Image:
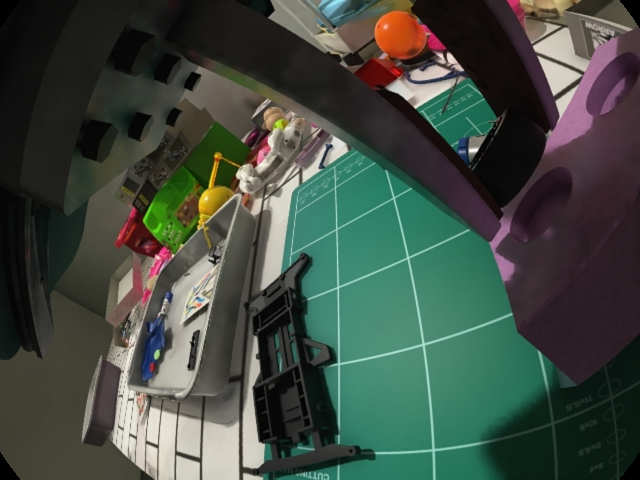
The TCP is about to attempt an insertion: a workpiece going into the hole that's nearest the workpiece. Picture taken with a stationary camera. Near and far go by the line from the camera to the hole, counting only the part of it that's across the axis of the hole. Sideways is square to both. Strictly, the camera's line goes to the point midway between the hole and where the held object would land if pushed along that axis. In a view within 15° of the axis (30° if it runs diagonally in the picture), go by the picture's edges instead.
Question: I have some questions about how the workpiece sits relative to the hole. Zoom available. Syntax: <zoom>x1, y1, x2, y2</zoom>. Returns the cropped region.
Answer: <zoom>400, 50, 640, 290</zoom>
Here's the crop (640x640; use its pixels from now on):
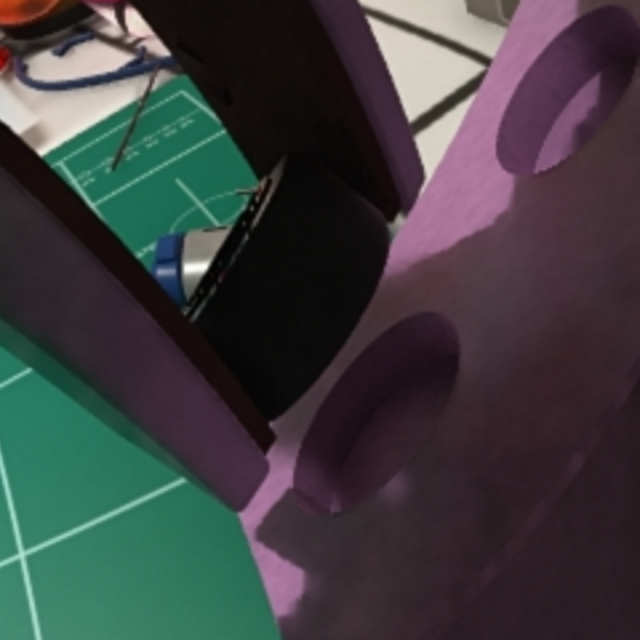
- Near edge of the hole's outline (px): (413, 456)

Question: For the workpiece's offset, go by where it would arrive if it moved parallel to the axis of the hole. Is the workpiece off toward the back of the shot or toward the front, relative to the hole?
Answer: Toward the front
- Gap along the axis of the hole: 12.6 mm
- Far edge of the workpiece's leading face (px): (302, 310)
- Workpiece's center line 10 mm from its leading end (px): (236, 260)
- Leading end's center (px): (321, 325)

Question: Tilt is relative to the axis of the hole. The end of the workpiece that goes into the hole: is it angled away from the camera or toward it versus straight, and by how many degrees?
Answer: Toward the camera, 6.4°
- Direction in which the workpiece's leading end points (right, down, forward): [0.77, 0.59, -0.25]
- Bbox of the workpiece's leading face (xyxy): [249, 219, 395, 431]
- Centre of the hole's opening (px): (372, 409)

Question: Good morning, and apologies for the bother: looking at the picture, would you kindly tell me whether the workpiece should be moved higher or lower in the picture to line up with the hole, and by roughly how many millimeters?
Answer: Lower, by 2.7 mm
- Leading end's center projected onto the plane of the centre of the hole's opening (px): (407, 409)
